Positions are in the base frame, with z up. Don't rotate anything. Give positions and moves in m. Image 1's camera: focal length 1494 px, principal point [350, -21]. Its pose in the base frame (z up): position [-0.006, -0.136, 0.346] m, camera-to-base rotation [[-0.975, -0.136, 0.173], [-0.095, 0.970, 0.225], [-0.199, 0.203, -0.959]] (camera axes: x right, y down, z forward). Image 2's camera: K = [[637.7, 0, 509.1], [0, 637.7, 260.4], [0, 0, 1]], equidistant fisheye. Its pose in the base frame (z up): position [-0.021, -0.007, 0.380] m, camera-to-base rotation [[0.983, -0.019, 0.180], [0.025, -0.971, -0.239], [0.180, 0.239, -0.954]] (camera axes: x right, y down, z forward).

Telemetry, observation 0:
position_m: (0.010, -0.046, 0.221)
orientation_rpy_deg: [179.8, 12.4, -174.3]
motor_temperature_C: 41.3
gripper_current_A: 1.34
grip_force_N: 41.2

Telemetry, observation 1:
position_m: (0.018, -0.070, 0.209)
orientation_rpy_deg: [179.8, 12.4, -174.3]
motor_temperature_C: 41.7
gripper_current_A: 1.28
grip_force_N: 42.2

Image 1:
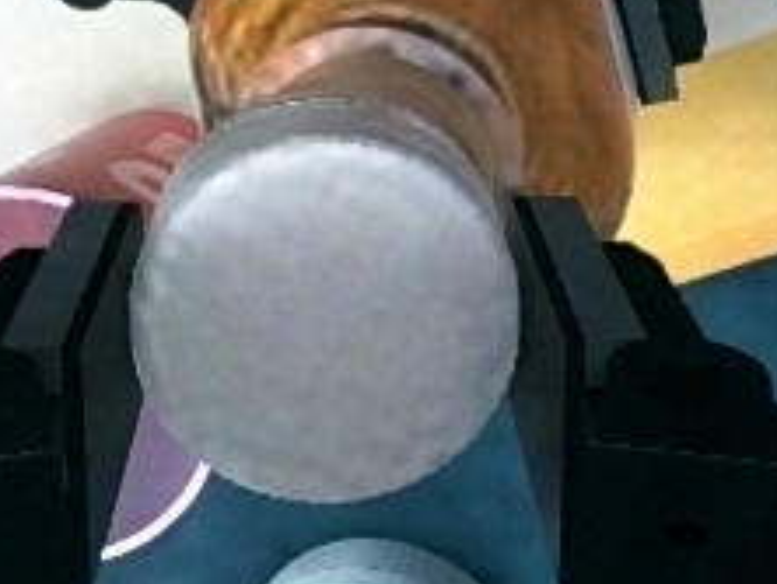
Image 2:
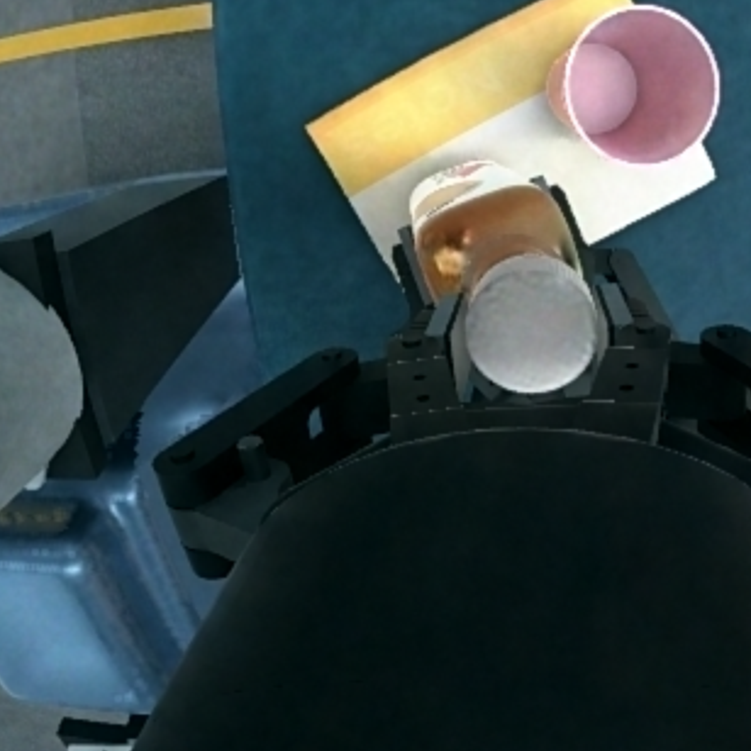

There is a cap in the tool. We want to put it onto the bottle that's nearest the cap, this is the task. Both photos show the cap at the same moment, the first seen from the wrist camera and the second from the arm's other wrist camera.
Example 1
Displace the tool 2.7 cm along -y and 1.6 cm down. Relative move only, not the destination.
(0.000, -0.027, -0.016)

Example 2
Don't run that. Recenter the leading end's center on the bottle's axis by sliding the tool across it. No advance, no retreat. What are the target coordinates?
(0.018, -0.070, 0.209)

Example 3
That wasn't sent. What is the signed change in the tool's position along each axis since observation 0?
(0.008, -0.024, -0.012)
